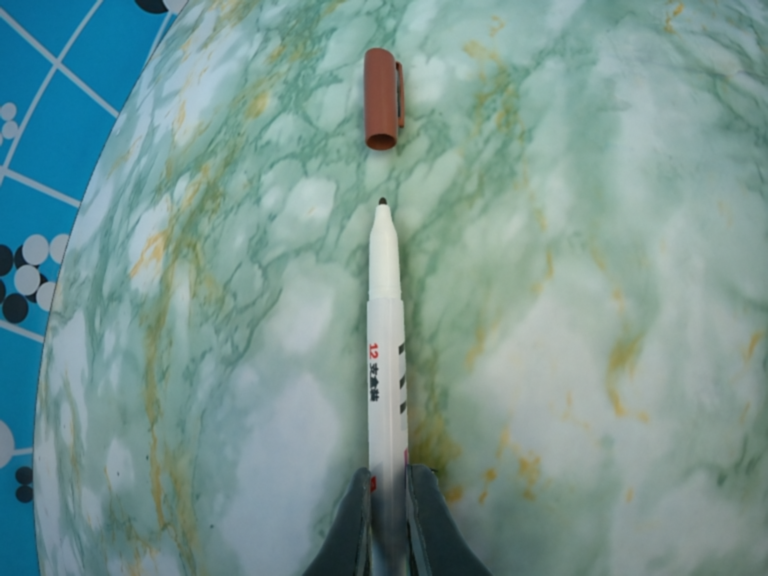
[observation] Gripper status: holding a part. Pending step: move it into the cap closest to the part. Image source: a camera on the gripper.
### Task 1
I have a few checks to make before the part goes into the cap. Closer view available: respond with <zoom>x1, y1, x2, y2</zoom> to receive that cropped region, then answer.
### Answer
<zoom>300, 120, 490, 310</zoom>
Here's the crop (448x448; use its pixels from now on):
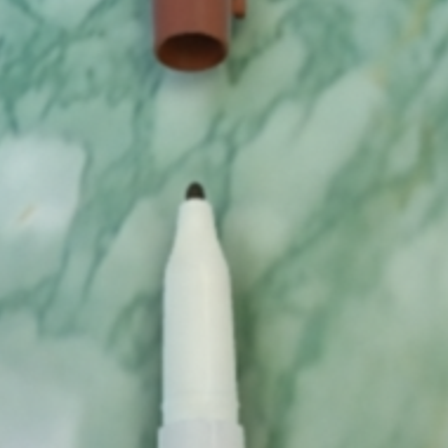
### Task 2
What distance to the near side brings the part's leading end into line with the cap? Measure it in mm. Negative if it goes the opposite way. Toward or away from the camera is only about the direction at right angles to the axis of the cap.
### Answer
-0.4
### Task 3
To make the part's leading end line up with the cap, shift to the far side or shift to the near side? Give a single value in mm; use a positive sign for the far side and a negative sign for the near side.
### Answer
0.4
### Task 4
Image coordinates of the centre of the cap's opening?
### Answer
(191, 52)
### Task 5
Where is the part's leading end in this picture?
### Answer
(194, 182)
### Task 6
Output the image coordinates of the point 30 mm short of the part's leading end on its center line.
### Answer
(200, 407)
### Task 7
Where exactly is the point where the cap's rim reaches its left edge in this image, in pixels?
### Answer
(157, 53)
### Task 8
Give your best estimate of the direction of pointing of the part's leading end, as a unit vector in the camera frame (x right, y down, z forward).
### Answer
[-0.02, -0.96, 0.27]
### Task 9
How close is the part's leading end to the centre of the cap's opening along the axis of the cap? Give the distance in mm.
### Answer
20.8 mm
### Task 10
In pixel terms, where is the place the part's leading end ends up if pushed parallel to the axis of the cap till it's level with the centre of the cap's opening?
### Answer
(192, 51)
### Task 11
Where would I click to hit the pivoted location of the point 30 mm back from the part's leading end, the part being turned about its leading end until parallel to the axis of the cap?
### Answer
(198, 410)
